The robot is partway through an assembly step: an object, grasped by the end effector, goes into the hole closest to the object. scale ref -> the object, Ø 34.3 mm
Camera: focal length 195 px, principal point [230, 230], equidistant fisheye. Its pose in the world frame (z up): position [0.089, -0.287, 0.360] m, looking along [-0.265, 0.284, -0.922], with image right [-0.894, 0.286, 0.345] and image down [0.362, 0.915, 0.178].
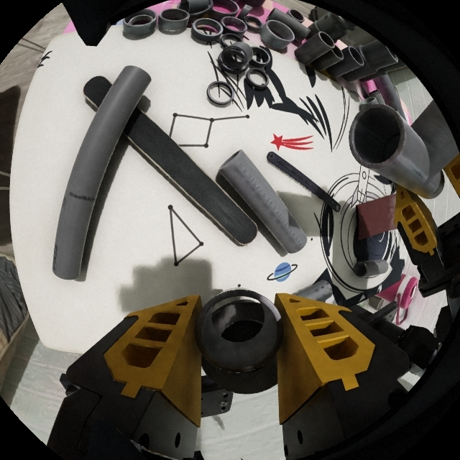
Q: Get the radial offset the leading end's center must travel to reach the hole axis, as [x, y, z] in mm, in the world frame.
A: [3.3, 14.5, 13.9]
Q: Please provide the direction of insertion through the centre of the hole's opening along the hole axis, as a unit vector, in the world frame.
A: [-0.08, 0.70, -0.71]
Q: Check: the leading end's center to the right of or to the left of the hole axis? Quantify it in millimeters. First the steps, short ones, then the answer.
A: Leading end at [238, 317], hole at [248, 349]
Gap along the axis ≈ 12.7 mm
Pushed straight in, it lands at [237, 318]
Its miss has a component of 10.0 px to the left
Scale that way ≈ 1.65 px/mm
Offset = 10.0 / 1.65 = 6.1 mm
Final answer: 6.1 mm left
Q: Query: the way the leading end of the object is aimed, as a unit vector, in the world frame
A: [-0.18, 0.52, -0.83]
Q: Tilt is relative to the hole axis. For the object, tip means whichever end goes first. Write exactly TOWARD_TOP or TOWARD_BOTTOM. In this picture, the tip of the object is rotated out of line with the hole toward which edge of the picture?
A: TOWARD_TOP
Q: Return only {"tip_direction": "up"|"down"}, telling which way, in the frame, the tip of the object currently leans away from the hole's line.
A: {"tip_direction": "up"}
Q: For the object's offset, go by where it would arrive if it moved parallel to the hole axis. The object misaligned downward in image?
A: No
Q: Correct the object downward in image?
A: Yes
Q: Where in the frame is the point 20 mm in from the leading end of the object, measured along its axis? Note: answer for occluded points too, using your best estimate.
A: [238, 325]
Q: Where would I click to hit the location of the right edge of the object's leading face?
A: [268, 316]
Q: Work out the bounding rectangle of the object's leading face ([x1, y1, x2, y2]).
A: [207, 287, 268, 346]
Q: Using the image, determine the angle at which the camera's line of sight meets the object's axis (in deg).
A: 10
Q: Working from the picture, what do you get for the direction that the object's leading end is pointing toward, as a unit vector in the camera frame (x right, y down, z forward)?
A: [0.02, 0.27, 0.96]
